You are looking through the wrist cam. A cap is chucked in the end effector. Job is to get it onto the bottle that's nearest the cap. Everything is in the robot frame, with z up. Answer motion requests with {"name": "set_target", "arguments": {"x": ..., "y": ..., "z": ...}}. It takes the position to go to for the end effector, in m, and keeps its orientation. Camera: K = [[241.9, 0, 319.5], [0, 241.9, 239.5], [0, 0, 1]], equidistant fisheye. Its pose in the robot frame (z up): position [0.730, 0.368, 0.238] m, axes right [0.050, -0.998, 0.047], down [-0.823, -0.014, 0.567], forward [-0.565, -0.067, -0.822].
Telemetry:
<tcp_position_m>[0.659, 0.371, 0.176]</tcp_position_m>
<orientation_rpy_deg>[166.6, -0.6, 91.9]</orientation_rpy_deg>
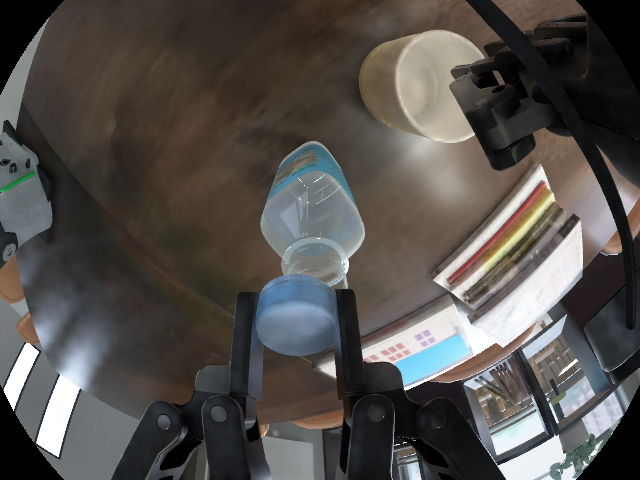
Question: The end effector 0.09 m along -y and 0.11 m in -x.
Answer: {"name": "set_target", "arguments": {"x": 0.549, "y": 0.281, "z": 0.176}}
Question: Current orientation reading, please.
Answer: [166.6, -0.6, 91.9]
